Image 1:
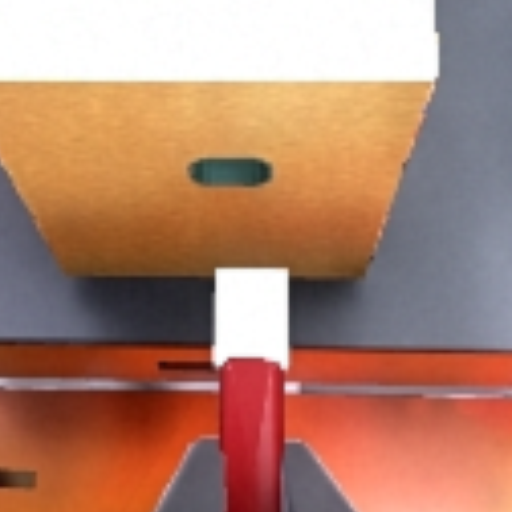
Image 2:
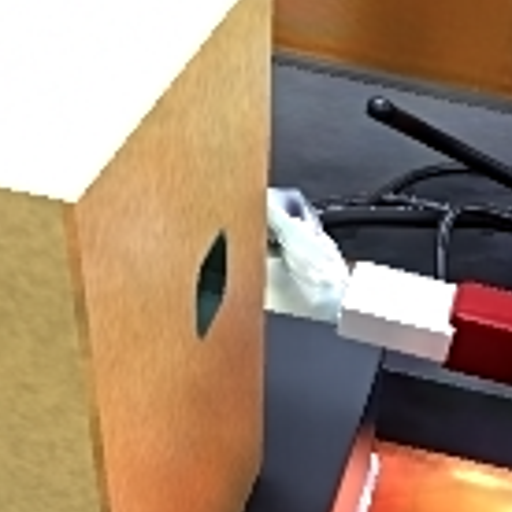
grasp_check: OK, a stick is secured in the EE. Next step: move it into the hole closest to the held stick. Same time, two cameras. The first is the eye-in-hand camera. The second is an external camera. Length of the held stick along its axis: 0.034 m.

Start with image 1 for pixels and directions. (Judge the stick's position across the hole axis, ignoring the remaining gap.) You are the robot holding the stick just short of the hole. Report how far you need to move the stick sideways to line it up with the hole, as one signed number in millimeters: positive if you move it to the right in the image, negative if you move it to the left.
-2 mm

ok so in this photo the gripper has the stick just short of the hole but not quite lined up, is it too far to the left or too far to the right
too far to the right

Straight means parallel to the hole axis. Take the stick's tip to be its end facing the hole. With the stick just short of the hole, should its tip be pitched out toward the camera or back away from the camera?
Back away from the camera
